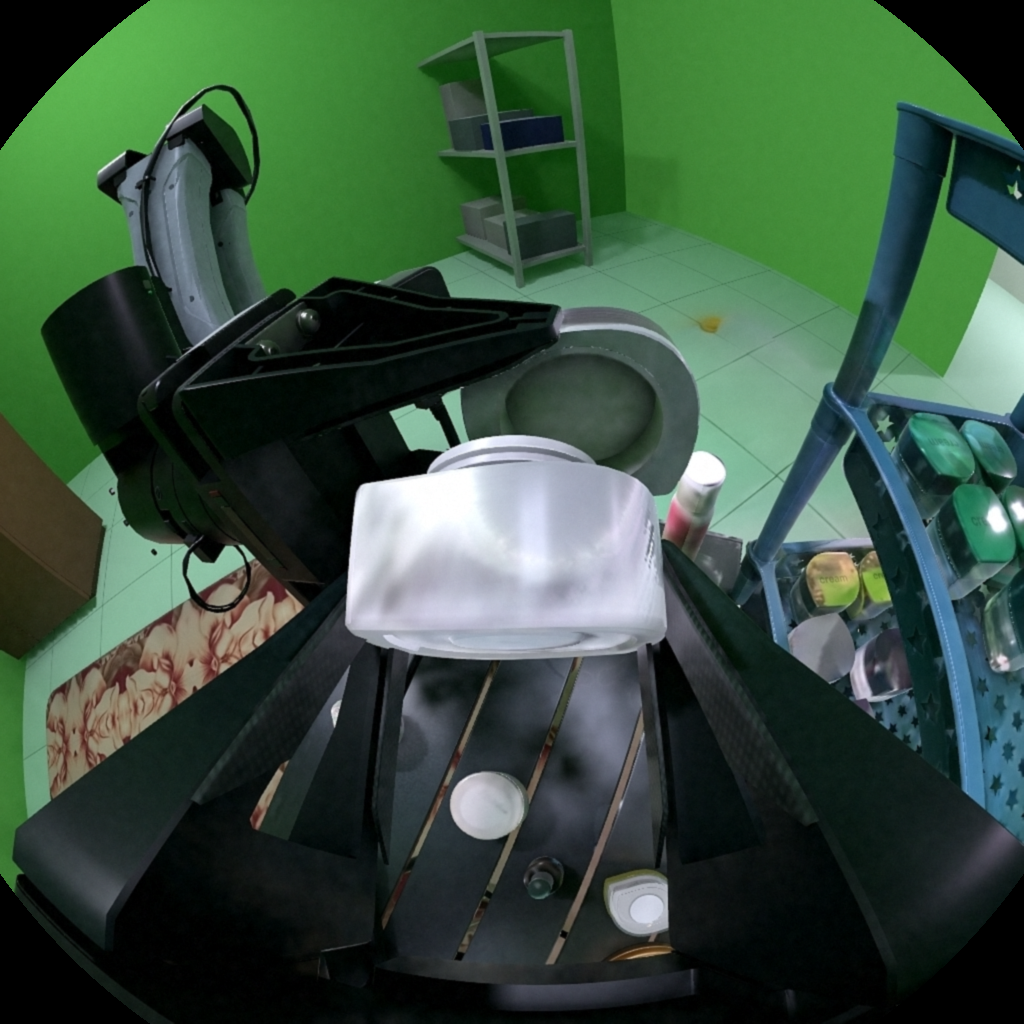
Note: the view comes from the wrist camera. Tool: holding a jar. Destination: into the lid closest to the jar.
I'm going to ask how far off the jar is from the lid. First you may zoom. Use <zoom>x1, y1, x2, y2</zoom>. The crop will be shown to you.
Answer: <zoom>260, 250, 740, 730</zoom>
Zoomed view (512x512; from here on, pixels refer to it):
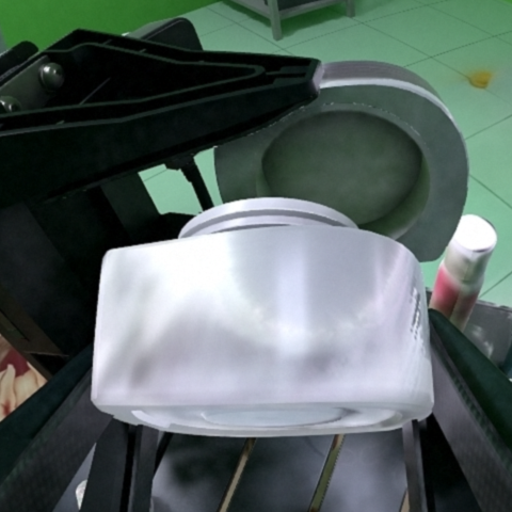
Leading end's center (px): [270, 250]
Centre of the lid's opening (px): [343, 190]
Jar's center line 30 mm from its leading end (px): [271, 408]
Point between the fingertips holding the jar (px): [272, 343]
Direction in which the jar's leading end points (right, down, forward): [0.00, -0.91, 0.41]
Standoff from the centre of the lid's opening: 17.4 mm
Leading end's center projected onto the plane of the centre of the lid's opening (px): [277, 197]
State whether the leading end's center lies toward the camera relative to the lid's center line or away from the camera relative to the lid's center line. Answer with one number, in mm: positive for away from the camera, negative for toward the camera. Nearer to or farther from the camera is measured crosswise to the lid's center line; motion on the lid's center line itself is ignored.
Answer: 2.8
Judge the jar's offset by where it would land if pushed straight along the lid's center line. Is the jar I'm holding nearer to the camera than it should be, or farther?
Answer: It's farther than it should be.
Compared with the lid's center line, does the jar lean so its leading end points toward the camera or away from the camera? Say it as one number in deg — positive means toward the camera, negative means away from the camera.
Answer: 20
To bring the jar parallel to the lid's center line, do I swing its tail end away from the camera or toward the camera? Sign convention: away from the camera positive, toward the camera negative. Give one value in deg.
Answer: -20
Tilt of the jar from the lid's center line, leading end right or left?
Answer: Left
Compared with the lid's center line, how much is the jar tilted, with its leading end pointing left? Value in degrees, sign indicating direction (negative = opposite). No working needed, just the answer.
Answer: 5
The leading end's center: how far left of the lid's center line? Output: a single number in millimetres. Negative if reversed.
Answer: 14.2
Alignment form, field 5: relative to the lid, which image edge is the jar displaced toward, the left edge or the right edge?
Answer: Left edge
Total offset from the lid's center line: 14.5 mm
